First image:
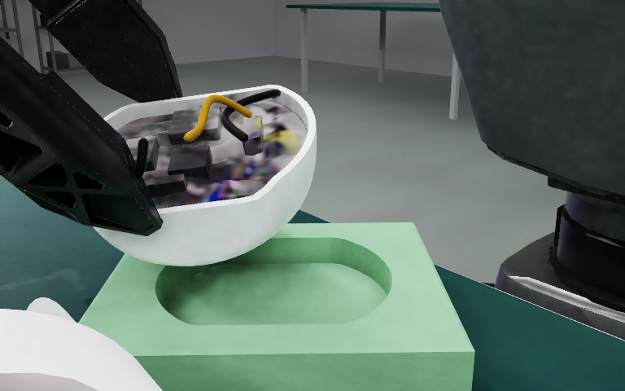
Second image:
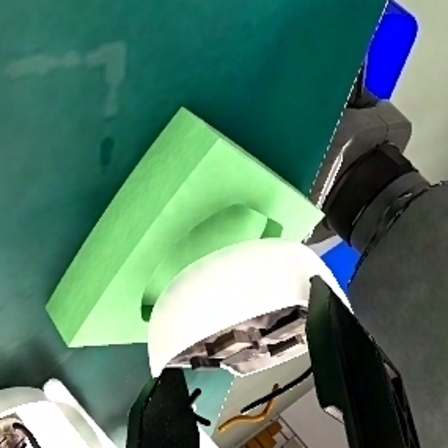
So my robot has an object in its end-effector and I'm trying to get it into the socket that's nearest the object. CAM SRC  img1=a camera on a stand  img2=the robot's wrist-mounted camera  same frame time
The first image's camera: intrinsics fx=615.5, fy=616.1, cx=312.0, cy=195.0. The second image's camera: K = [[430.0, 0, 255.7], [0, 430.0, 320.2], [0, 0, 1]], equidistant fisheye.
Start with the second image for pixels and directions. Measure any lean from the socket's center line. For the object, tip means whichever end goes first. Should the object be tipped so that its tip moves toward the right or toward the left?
Its tip should move toward the left.
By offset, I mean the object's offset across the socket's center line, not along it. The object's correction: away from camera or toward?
Away from the camera.
